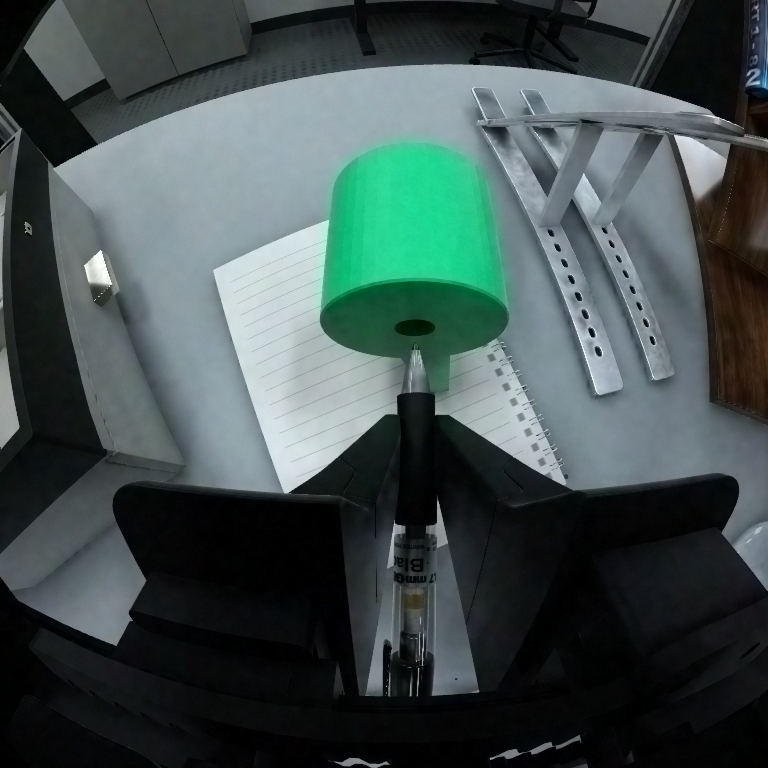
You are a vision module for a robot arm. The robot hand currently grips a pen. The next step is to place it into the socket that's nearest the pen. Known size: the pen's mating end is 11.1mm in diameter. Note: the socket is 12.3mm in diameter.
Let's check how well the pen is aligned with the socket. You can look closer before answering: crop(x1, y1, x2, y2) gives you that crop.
crop(290, 250, 490, 450)
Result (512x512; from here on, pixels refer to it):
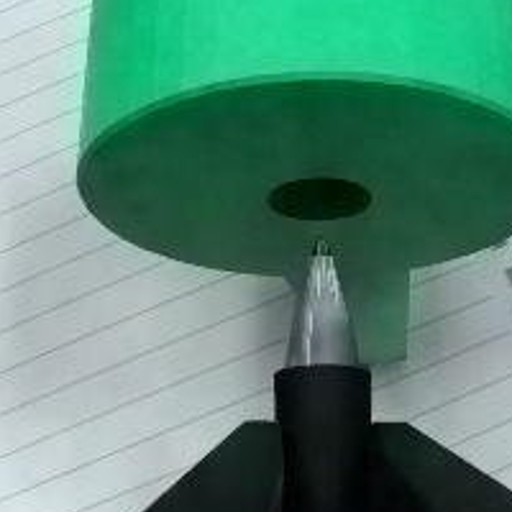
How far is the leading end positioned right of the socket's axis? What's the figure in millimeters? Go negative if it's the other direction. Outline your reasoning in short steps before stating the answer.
Leading end at (321, 236), socket at (319, 200)
Gap along the axis ≈ 2.7 mm
Pushed straight in, it lands at (320, 215)
Its miss has a component of 1.4 px right
Scale that way ≈ 8.53 px/mm
Offset = 1.4 / 8.53 = 0.2 mm
Answer: 0.2
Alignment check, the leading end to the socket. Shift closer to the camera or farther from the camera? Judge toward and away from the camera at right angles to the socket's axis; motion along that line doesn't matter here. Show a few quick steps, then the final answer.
Leading end at (321, 236), socket at (319, 200)
Gap along the axis ≈ 2.7 mm
Pushed straight in, it lands at (320, 215)
Its miss has a component of 15.2 px farther from the camera
Scale that way ≈ 3.35 px/mm
Offset = 15.2 / 3.35 = 4.5 mm
Answer: Closer
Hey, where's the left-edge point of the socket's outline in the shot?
(266, 201)
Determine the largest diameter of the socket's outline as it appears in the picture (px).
106 px
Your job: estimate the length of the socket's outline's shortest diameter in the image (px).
42 px
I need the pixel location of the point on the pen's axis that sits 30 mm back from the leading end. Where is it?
(323, 491)
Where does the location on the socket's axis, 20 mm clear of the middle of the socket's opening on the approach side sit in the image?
(321, 369)
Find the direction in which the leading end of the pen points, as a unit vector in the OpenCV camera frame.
[0.01, -0.97, 0.25]
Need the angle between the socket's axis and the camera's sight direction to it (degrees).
66°
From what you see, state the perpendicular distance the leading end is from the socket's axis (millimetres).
4.6 mm
